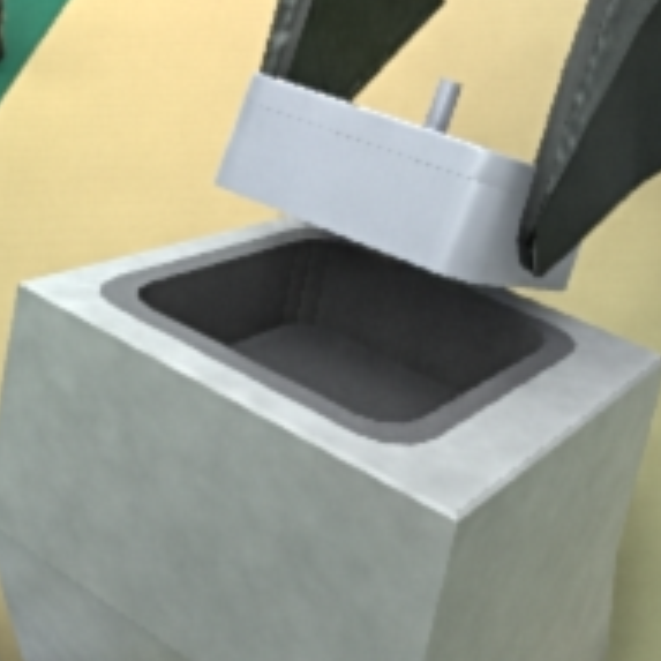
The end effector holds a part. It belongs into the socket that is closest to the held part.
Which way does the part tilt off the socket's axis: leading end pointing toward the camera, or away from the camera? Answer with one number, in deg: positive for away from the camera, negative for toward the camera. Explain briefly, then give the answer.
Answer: If it were straight, the part would be seen about 70° from end-on
It's seen about 85° from end-on
Its rear end leans 85 - 70 = 15° away from the camera, so its leading end points toward the camera
Answer: -15
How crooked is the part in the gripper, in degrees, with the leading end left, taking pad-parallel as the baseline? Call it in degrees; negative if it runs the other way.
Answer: 0
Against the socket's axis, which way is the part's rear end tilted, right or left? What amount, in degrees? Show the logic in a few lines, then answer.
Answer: Leading end at (397, 238)
30 mm back along its center line: (449, 86)
If it were straight, that would be at (431, 84)
The difference has a component of 18.7 px right
At about 5.42 px/mm, that's 18.7 / 5.42 = 3.5 mm
Its rear end leans asin(3.5 / 30) = 7° that way, so its leading end points left
Answer: right, 7°
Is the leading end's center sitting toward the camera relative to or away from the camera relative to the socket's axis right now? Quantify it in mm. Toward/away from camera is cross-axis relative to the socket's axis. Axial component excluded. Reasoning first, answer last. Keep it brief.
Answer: Leading end at (397, 238), socket at (351, 315)
Gap along the axis ≈ 9.6 mm
Pushed straight in, it lands at (386, 286)
Its miss has a component of 35.2 px away from the camera
Scale that way ≈ 2.2 px/mm
Offset = 35.2 / 2.2 = 16.0 mm
Answer: away, 16.0 mm
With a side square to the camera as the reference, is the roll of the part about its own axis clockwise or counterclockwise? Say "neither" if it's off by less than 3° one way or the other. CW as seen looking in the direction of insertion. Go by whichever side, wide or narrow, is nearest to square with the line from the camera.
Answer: clockwise
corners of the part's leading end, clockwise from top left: (197, 178), (351, 207), (576, 292), (461, 282)
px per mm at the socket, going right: 5.8
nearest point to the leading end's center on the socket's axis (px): (362, 264)
